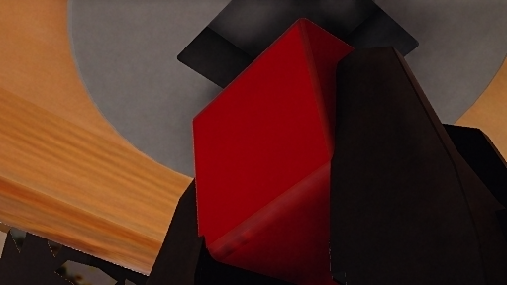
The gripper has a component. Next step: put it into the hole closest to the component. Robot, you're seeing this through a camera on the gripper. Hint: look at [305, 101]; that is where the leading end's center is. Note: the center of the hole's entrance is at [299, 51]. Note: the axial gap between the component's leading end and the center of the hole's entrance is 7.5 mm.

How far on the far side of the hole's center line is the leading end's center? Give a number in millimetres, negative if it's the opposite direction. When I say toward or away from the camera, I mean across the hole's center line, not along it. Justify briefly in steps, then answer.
Leading end at [305, 101], hole at [299, 51]
Gap along the axis ≈ 7.5 mm
Pushed straight in, it lands at [299, 74]
Its miss has a component of 22.8 px to the far side
Scale that way ≈ 4.26 px/mm
Offset = 22.8 / 4.26 = 5.4 mm
Final answer: 5.4
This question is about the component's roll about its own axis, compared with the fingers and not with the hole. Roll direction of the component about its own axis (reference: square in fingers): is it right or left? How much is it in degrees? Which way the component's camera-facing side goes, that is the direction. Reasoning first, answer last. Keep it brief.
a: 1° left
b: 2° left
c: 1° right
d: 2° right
Across its leading end, its midline runs from [254, 142] to [364, 52]
Square in the fingers, that would run from [252, 141] to [366, 54]
So it's rolled about 2° left
Final answer: b
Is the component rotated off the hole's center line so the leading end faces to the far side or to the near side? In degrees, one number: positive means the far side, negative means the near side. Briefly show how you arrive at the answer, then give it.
Leading end at [305, 101]
20 mm back along its center line: [326, 195]
If it were straight, that would be at [323, 187]
The difference has a component of 9.9 px to the far side
At about 3.99 px/mm, that's 9.9 / 3.99 = 2.5 mm
Its rear end leans asin(2.5 / 20) = 7° that way, so its leading end points to the near side
Final answer: -7
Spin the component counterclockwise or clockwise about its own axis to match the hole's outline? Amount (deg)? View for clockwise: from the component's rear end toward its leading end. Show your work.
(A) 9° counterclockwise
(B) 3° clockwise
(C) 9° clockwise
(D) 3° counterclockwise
Across its leading end, its midline runs from [254, 142] to [364, 52]
Matched to the hole, that would run from [251, 140] to [367, 54]
So it's rolled about 3° counterclockwise
Final answer: B
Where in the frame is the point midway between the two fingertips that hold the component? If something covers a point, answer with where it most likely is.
[319, 150]
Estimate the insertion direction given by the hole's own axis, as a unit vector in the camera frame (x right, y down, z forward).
[-0.08, -0.71, 0.70]
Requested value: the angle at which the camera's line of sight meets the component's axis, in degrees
50°
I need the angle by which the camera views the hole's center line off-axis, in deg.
38°
